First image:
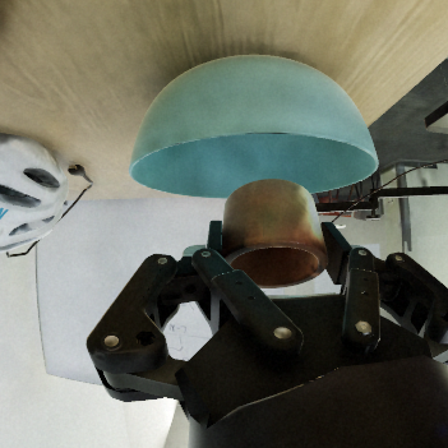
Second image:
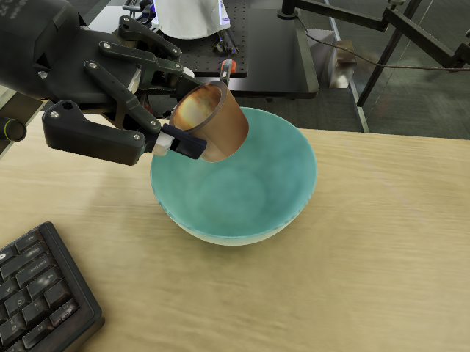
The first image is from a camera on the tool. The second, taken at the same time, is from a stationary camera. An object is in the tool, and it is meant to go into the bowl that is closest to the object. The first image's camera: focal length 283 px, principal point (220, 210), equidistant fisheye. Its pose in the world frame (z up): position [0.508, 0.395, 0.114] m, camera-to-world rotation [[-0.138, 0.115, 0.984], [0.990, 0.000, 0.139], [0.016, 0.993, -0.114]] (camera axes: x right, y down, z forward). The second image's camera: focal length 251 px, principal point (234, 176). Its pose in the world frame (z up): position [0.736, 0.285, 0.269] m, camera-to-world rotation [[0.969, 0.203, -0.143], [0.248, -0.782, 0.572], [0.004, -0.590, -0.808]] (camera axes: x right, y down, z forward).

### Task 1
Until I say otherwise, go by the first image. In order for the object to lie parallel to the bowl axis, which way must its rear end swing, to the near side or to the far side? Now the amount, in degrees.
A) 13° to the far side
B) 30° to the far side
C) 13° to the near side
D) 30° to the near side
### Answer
B

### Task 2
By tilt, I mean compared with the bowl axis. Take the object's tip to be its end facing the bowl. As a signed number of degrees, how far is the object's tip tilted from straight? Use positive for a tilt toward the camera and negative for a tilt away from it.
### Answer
-30°

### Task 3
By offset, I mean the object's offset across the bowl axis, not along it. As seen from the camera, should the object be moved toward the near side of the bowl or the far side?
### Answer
far

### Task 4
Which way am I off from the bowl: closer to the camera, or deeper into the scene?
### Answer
Closer to the camera.
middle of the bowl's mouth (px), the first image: (254, 178)
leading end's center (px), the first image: (269, 207)
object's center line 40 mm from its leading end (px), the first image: (272, 263)
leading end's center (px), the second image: (223, 138)
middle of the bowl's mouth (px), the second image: (234, 159)
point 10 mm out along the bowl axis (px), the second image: (234, 153)
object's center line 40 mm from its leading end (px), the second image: (198, 110)
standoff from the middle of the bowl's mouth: 22.1 mm
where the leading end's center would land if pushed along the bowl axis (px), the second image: (224, 153)
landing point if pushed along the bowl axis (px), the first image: (267, 174)

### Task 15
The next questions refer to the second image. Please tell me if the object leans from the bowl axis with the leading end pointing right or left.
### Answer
right

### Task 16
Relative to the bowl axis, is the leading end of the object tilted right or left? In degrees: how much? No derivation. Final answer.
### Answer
right, 30°
